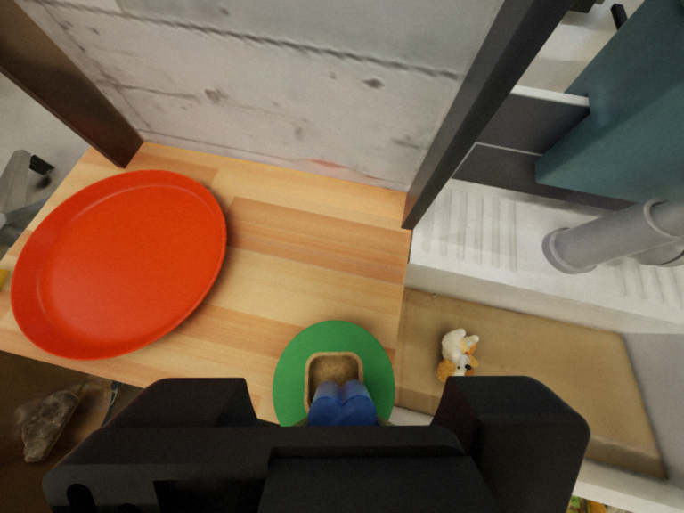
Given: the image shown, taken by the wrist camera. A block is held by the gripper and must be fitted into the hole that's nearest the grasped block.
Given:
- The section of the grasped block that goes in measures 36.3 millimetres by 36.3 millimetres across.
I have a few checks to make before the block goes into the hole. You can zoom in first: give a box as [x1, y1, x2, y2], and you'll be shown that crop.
[240, 293, 460, 513]
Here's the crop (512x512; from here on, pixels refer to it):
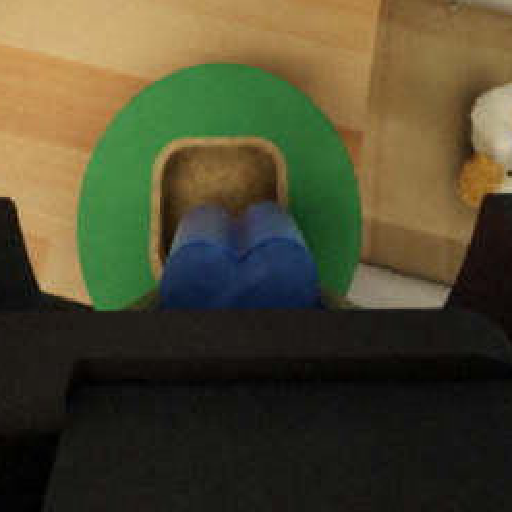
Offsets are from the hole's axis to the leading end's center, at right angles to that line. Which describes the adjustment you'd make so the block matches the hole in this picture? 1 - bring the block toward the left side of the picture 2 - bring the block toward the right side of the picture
1
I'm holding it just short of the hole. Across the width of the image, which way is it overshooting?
To the right.
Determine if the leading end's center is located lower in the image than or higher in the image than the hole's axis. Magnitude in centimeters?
lower, 1.49 cm
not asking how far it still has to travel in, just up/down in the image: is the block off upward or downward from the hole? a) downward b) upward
a
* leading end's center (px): (238, 272)
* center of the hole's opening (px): (220, 211)
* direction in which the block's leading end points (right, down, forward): [-0.01, 0.33, 0.94]
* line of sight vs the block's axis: 17°
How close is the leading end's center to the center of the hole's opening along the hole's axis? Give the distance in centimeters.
Hard to tell from nearly end-on: probably 0.00 to 1.20 cm. A look from the side would settle it.
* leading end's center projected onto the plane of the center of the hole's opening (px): (237, 267)
